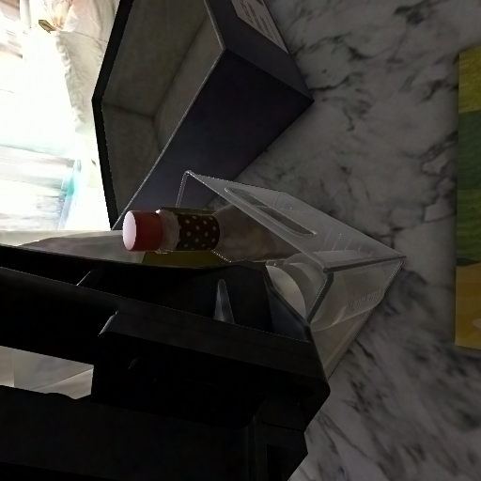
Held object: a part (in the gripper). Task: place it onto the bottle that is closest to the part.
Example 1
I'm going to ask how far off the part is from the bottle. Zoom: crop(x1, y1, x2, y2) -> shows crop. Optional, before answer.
crop(230, 240, 350, 360)
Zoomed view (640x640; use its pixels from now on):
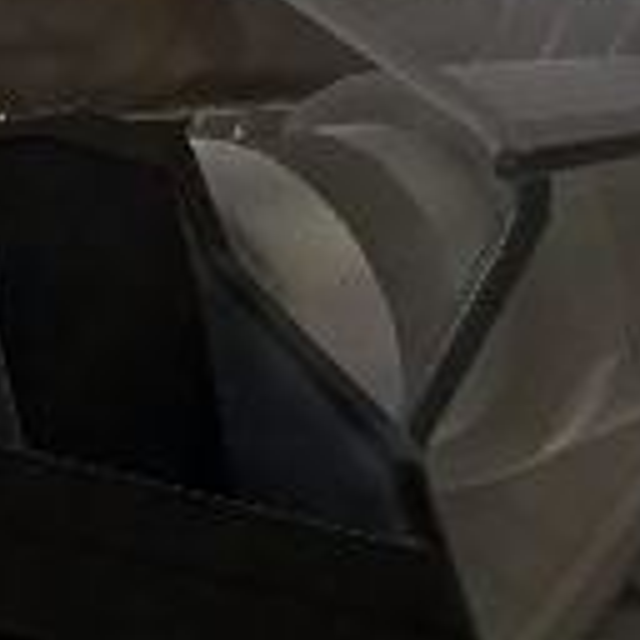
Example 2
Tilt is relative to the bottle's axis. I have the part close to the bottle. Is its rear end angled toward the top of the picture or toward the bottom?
Bottom
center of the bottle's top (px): [307, 297]
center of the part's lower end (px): [222, 346]
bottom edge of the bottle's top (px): [356, 471]
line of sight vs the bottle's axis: 39°
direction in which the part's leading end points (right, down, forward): [0.71, -0.06, 0.70]
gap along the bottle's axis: 17.1 mm
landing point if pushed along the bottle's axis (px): [317, 321]
